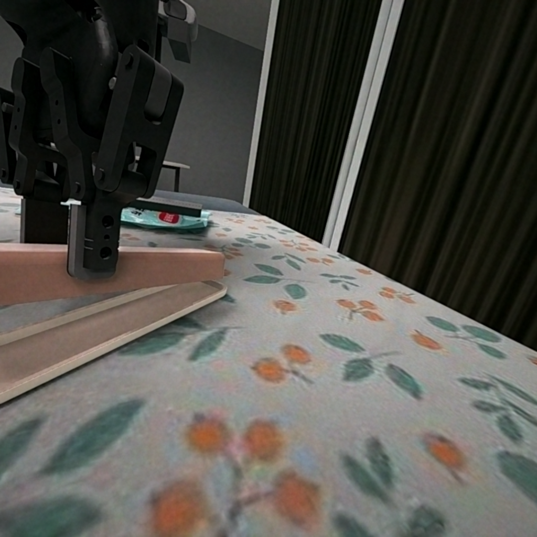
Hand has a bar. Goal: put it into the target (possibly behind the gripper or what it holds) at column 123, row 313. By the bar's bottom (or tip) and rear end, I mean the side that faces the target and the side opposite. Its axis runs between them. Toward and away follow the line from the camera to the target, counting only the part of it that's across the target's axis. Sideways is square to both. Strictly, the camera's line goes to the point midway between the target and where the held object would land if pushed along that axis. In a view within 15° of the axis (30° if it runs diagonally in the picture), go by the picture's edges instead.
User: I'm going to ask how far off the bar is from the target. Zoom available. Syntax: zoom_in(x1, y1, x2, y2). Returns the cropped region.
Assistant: zoom_in(0, 170, 330, 500)
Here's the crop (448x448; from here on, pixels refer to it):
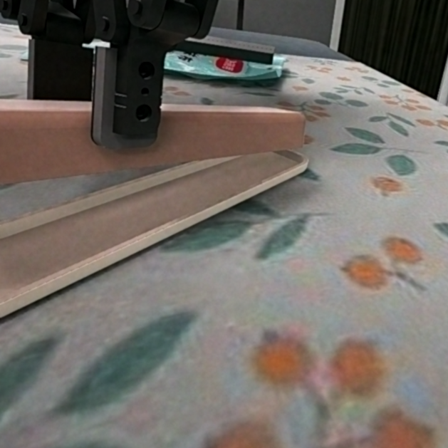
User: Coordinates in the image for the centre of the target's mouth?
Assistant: (168, 194)
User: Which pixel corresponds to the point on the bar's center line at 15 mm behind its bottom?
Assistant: (164, 124)
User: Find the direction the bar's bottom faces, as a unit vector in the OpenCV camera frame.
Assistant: [-0.11, 0.99, 0.11]
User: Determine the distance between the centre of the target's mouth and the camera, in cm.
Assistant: 22.6 cm
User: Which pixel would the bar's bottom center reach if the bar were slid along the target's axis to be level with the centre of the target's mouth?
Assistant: (162, 193)
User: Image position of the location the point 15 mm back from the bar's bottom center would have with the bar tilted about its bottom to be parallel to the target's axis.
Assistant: (163, 126)
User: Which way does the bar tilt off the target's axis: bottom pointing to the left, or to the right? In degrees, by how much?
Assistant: Left, 3°
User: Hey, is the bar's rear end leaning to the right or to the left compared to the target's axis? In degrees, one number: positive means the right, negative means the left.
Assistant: +3
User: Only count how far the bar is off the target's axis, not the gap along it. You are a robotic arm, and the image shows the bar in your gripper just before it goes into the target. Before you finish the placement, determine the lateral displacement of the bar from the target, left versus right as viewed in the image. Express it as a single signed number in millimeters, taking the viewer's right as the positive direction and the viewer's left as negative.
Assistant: -2.4 mm
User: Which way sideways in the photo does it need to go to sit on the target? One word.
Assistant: right
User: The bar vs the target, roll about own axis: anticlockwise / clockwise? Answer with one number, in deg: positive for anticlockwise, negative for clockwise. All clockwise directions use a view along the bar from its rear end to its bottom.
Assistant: -1
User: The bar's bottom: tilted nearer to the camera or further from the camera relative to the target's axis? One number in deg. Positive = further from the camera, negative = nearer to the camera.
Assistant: -13
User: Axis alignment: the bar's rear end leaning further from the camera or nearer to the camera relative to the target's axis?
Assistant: Further
